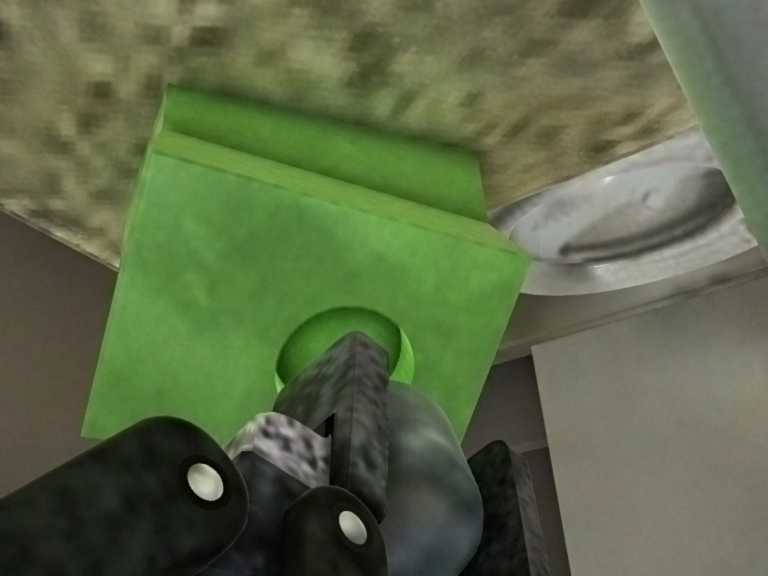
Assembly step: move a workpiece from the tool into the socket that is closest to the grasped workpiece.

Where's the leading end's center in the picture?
(371, 455)
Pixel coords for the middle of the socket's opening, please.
(345, 371)
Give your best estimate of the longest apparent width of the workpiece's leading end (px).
171 px
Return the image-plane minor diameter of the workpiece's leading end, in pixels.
145 px
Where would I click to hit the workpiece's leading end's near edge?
(346, 383)
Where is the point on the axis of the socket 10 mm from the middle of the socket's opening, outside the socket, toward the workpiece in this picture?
(352, 390)
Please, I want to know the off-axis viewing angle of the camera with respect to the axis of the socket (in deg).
27°
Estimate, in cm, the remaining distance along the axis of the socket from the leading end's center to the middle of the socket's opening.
4.10 cm
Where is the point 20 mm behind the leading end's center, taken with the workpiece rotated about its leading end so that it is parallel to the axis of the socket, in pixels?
(394, 524)
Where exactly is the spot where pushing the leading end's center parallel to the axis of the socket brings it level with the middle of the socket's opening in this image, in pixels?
(339, 361)
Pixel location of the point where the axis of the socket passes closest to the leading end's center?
(378, 467)
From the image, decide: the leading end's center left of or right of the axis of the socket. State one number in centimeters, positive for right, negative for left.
-0.06
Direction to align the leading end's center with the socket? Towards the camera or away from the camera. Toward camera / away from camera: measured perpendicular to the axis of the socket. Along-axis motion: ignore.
Away
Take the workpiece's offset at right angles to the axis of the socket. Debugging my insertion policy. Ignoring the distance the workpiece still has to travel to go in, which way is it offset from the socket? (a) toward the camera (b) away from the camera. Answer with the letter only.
a
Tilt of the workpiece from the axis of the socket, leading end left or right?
Right
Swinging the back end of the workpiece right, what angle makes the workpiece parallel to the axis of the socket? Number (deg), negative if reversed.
4
